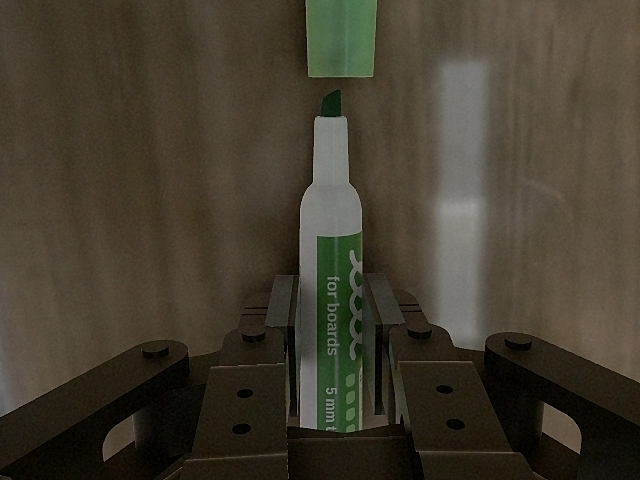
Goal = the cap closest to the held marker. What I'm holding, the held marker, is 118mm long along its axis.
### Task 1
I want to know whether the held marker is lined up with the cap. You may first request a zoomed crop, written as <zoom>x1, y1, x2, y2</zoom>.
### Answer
<zoom>250, 30, 430, 210</zoom>
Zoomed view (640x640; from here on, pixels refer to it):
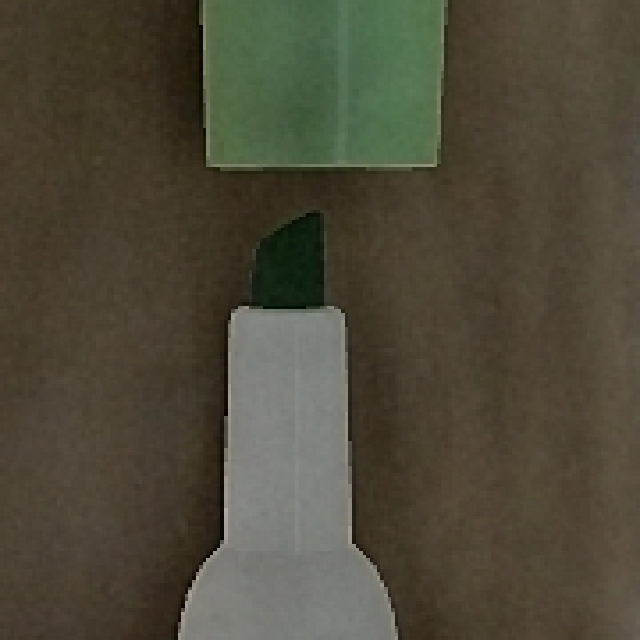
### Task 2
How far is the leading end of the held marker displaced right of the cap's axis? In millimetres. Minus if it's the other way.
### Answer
-2
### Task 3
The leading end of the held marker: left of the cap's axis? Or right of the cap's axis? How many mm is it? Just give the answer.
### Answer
Left, 2 mm
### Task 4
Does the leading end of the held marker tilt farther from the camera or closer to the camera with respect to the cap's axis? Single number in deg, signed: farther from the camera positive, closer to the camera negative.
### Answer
1
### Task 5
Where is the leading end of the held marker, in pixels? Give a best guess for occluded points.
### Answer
[299, 210]
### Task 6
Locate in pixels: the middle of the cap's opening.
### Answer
[322, 166]
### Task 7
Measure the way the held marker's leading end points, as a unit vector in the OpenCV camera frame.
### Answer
[-0.01, -0.97, -0.25]
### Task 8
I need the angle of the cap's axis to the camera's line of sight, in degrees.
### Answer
89°
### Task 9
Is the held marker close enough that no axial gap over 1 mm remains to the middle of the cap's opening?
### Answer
No
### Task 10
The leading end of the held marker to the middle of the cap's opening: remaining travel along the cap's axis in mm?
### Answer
3 mm
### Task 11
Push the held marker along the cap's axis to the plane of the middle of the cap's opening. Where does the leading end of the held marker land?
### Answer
[299, 166]
